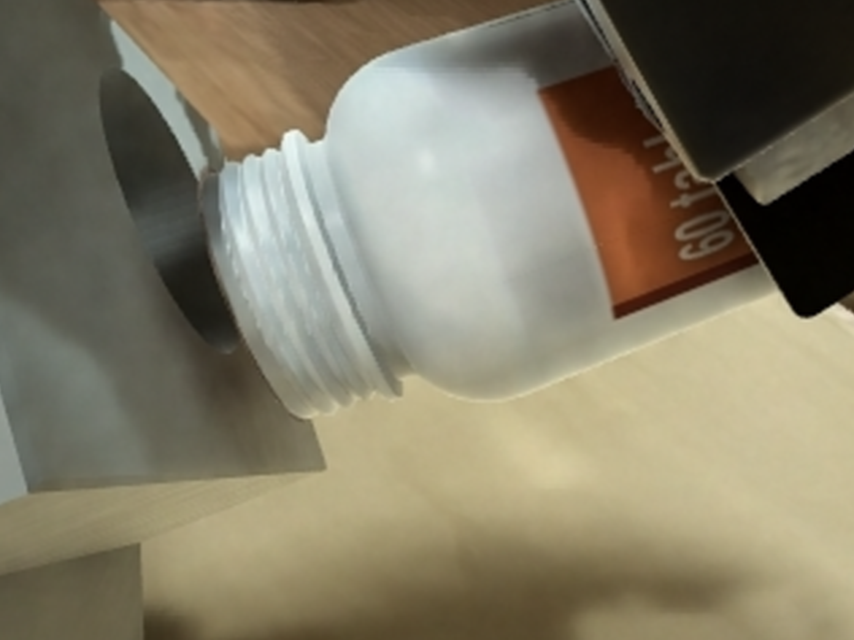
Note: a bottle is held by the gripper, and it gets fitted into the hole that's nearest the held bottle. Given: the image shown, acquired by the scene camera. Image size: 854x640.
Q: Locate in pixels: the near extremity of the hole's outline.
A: (131, 216)
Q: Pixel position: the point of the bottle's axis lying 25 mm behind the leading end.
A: (438, 232)
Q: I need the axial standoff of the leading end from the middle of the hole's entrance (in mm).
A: 7
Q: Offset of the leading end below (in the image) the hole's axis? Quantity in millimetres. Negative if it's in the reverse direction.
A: 14
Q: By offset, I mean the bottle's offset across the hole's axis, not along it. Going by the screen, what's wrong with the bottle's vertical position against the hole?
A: It's low
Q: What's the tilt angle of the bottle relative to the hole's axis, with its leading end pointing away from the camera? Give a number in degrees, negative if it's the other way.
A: 1
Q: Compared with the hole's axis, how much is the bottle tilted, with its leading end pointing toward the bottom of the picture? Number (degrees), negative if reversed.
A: 1
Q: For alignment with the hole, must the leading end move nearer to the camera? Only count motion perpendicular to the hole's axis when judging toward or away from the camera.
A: No
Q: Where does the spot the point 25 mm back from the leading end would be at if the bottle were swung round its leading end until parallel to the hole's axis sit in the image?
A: (439, 235)
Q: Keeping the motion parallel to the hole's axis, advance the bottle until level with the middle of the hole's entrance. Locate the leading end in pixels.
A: (207, 314)
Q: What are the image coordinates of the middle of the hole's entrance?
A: (177, 212)
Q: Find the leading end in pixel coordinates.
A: (258, 296)
